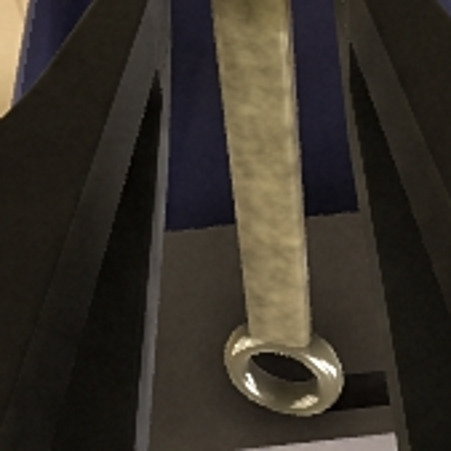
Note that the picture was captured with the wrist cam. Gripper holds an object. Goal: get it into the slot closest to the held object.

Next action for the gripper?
Turn the object 14 degrees counterclockwise, as seen from its tail end. Move the object 9.0 mm right and 1.8 mm farther from the camera. Then guide it straight in.
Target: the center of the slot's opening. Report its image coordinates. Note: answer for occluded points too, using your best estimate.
(343, 392)
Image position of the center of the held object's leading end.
(286, 404)
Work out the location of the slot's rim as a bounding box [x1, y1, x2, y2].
[283, 370, 402, 415]
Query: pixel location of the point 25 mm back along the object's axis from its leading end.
(276, 297)
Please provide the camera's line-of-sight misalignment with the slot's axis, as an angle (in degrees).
28
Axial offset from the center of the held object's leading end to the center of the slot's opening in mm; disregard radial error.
2.3 mm
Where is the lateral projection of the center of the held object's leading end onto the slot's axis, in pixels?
(342, 383)
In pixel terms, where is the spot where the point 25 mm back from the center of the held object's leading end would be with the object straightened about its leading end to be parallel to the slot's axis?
(274, 296)
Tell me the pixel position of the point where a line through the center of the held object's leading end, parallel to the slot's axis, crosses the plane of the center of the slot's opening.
(287, 413)
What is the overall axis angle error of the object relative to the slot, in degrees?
1
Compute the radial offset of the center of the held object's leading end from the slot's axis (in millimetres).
9.2
